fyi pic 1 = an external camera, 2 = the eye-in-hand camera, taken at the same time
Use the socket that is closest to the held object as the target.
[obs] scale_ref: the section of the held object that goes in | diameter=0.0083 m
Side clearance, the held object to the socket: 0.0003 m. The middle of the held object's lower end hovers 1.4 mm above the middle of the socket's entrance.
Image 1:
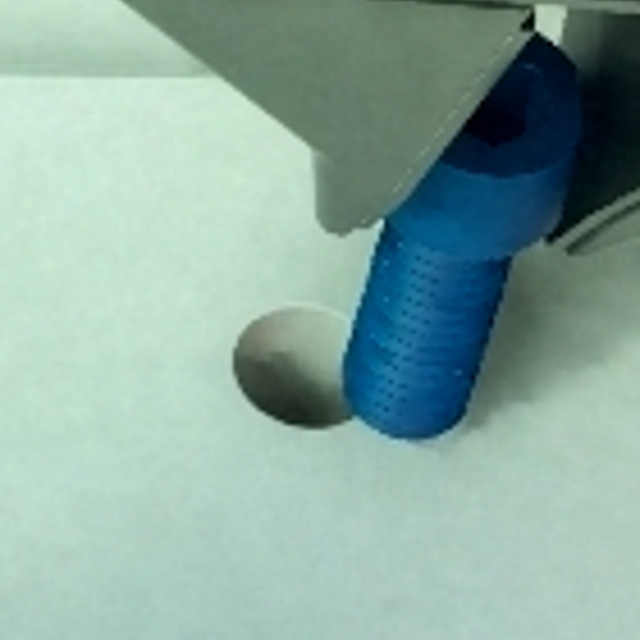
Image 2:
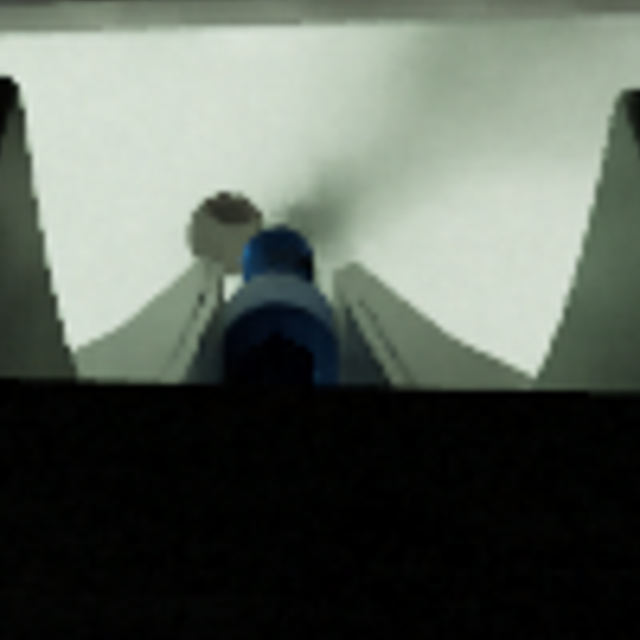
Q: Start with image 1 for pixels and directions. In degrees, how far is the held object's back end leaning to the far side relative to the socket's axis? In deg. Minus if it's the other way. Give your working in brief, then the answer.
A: If it were straight, the held object would be seen about 36° from end-on
It's seen about 40° from end-on
Its back end leans 40 - 36 = 4° to the far side, so its leading end points to the near side
So: 4
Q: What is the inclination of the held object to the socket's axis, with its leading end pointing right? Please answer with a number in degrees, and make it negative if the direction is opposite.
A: -1
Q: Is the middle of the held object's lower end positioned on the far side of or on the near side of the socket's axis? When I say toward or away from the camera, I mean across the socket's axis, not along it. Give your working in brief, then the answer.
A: Image 1: leading end at (404, 388), socket at (307, 365)
Image 2: leading end at (278, 263), socket at (227, 235)
Let g be the gap along the axis, d the offset away from image 1's camera, and s the offset to the right in image 1
s ≈ 6.1 mm
In image 1 it looks 0.0 mm out along the axis: 0.58 g + 0.81 d - 0.01 s = 0.0
In image 2 it looks 1.7 mm out along the axis: 0.37 g - 0.93 d + 0.06 s = 1.7
Solving: g = 1.4 mm, d = -0.9 mm
So: Near side
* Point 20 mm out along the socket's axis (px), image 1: (351, 175)
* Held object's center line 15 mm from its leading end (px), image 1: (445, 234)
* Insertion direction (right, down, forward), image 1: [-0.08, 0.61, 0.79]
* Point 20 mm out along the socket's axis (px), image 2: (214, 318)
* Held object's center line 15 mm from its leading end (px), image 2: (277, 317)
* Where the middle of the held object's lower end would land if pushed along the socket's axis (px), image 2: (278, 257)
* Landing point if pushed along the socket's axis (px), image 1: (400, 401)
